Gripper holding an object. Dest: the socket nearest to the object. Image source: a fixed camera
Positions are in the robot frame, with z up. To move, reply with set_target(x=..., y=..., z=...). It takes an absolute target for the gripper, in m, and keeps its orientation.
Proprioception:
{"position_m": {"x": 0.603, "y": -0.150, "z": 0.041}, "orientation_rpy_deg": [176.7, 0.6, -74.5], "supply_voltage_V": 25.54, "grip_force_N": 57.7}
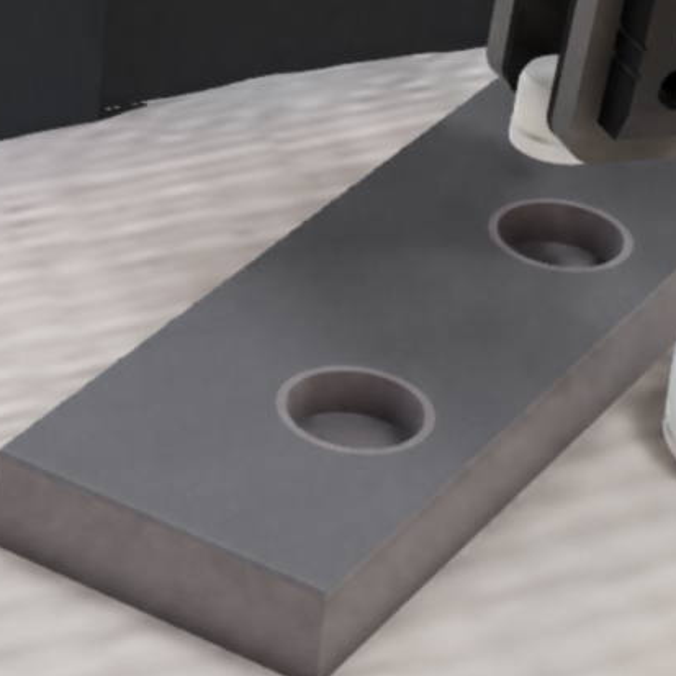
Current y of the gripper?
-0.150

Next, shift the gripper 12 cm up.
set_target(x=0.603, y=-0.150, z=0.161)

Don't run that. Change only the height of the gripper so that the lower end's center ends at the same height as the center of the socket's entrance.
set_target(x=0.603, y=-0.150, z=0.025)
